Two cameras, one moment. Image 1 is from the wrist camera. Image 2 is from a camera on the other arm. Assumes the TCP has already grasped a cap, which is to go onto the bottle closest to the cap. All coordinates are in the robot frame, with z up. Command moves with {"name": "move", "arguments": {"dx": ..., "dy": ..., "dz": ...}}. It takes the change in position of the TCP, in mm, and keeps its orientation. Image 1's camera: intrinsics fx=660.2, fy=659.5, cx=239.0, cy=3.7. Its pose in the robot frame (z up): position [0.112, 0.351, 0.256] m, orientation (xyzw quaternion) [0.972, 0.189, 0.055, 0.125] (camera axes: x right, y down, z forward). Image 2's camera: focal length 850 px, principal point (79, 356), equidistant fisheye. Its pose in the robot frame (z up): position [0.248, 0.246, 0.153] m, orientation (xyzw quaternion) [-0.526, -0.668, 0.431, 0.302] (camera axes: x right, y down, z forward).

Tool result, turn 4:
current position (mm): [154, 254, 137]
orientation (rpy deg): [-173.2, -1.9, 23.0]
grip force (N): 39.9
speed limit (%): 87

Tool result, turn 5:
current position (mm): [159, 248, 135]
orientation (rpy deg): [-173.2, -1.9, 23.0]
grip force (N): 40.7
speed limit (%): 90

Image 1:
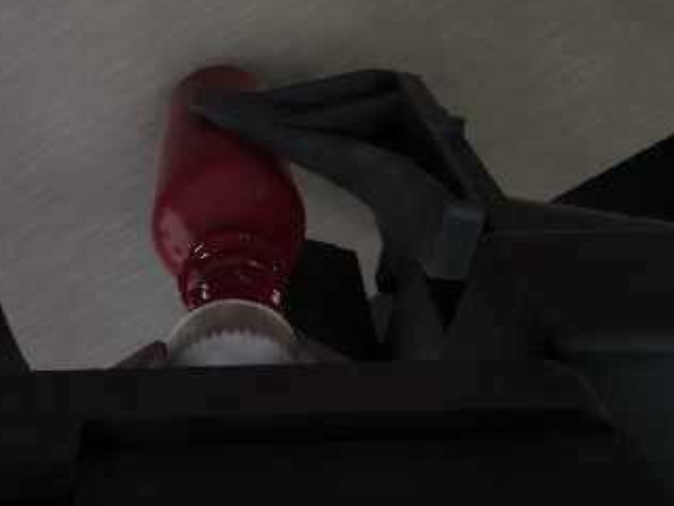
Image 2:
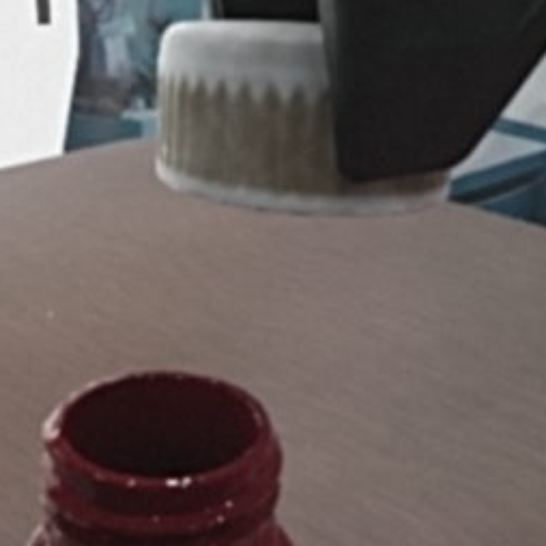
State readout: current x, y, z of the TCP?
[159, 248, 135]
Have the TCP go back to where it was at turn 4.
{"name": "move", "arguments": {"dx": -5, "dy": 6, "dz": 2}}
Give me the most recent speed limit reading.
90%
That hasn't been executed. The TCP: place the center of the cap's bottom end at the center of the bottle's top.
{"name": "move", "arguments": {"dx": 8, "dy": -14, "dz": -25}}
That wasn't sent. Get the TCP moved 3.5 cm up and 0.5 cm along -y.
{"name": "move", "arguments": {"dx": 0, "dy": -5, "dz": 35}}
